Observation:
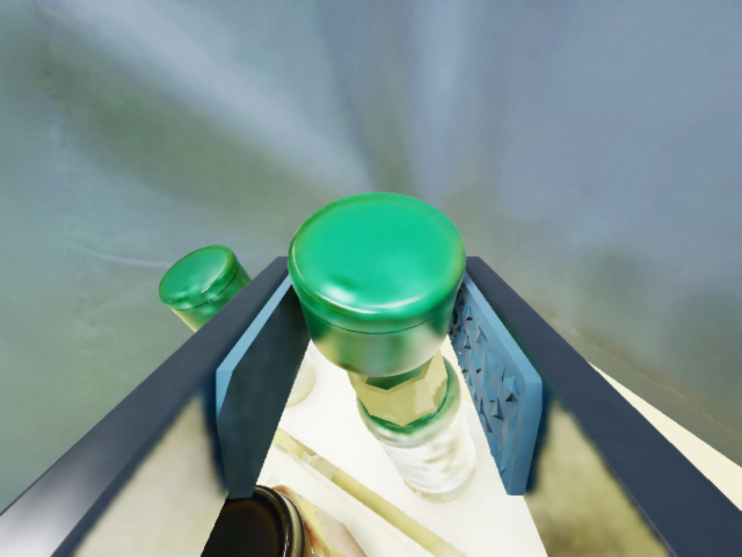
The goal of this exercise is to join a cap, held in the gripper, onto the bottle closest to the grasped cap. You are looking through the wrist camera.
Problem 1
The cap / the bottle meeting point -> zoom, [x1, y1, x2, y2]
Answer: [270, 240, 580, 550]
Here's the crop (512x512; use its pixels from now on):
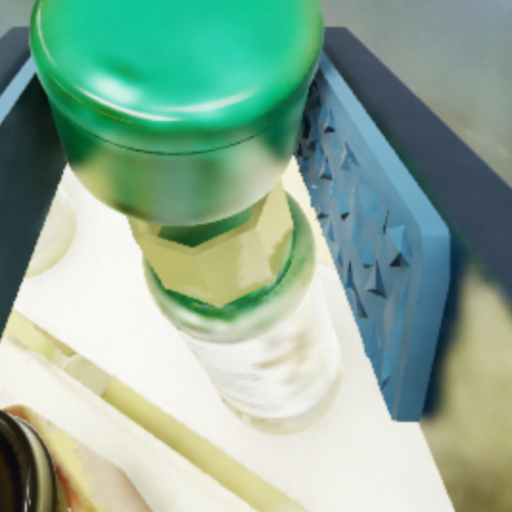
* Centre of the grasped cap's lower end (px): [178, 118]
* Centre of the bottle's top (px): [194, 178]
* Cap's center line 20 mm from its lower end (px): [175, 22]
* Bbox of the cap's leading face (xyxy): [61, 33, 297, 227]
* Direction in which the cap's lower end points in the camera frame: [0.03, 0.65, 0.76]
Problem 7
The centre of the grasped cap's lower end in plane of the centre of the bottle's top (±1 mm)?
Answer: No
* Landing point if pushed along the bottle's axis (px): [210, 192]
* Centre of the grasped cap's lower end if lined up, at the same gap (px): [161, 104]
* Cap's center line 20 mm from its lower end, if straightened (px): [136, 19]
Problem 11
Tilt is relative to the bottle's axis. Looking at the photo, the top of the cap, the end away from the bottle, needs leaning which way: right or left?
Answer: left
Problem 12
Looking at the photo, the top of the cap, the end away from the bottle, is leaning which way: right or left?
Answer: right
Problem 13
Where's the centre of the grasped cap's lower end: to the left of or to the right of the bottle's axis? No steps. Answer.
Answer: Right
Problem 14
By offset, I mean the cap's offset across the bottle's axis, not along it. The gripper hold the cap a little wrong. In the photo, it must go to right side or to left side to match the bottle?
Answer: Left side
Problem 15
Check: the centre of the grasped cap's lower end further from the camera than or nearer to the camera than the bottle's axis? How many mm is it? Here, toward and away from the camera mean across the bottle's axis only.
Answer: Nearer, 4 mm
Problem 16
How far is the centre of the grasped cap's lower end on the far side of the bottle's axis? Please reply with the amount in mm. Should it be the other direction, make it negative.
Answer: -4
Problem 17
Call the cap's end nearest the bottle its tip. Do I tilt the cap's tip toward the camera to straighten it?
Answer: Yes.
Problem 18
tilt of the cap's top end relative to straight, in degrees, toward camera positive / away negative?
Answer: +8.6°
